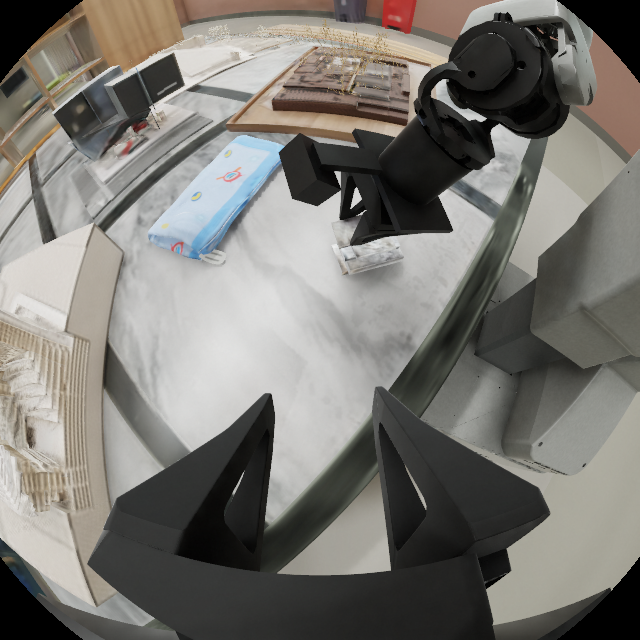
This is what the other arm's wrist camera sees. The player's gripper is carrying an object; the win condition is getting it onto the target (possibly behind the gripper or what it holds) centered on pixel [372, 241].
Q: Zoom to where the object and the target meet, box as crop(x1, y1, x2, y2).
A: crop(280, 150, 430, 300)
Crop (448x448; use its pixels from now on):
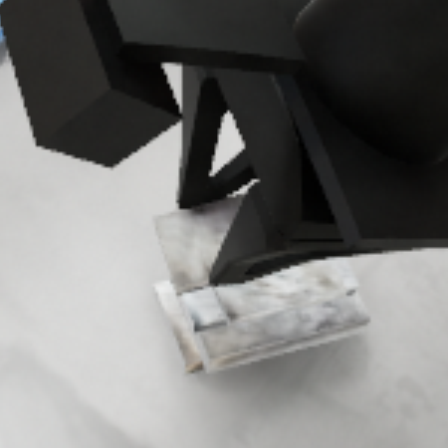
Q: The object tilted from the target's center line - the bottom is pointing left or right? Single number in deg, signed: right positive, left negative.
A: 2
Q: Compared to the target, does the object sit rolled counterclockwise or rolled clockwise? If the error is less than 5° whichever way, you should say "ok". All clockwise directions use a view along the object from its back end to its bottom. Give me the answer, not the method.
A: ok
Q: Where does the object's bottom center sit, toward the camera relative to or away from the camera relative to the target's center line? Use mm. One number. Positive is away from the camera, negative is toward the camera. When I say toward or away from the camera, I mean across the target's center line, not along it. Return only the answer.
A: -12.6
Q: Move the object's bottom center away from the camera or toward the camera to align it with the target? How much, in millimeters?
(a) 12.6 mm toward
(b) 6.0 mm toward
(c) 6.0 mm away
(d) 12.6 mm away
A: d
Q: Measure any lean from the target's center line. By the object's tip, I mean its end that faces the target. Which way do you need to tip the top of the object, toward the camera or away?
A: away
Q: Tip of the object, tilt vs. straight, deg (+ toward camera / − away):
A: -15°
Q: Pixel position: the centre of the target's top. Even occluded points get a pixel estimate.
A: (275, 273)
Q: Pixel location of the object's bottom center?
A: (214, 247)
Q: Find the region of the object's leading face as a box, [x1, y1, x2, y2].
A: [154, 200, 275, 296]
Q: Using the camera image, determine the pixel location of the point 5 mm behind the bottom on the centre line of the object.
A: (214, 242)
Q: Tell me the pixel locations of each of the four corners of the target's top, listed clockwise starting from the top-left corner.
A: (201, 256), (317, 230), (348, 291), (229, 320)
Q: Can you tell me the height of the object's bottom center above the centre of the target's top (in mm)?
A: 26.4 mm
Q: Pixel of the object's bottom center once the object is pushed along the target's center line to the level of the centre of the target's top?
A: (209, 285)
